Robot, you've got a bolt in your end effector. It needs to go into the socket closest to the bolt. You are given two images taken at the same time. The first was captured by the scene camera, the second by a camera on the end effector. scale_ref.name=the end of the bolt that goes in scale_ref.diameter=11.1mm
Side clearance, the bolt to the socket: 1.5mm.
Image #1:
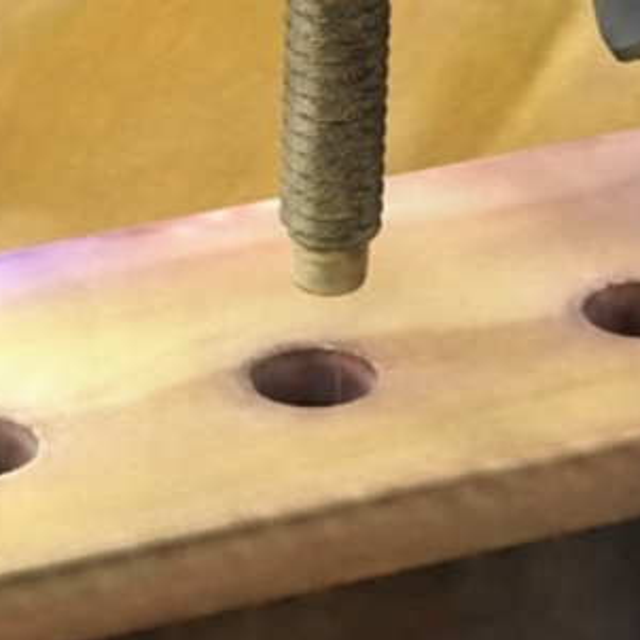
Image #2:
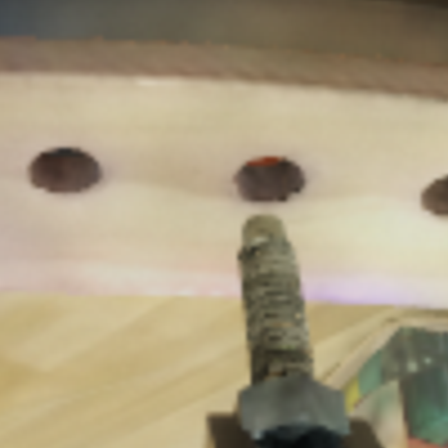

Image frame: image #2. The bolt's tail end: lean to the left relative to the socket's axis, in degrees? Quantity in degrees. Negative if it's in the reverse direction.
-1
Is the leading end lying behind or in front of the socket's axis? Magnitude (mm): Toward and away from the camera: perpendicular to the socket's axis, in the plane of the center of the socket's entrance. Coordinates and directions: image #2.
0 mm
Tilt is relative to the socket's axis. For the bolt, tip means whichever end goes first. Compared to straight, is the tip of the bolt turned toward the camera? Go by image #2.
No
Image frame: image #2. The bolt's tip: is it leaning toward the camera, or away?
away
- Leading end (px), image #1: (328, 279)
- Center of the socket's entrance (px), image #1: (314, 375)
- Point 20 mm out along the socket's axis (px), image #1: (312, 214)
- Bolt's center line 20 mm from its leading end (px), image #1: (334, 122)
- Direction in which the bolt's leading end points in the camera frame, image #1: [-0.02, 0.84, 0.54]
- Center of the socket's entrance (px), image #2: (268, 181)
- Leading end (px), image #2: (262, 226)
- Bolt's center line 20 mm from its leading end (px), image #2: (273, 306)
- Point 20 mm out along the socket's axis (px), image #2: (278, 261)
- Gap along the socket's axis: 11 mm
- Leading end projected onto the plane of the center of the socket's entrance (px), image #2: (257, 182)
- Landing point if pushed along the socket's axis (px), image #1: (329, 368)
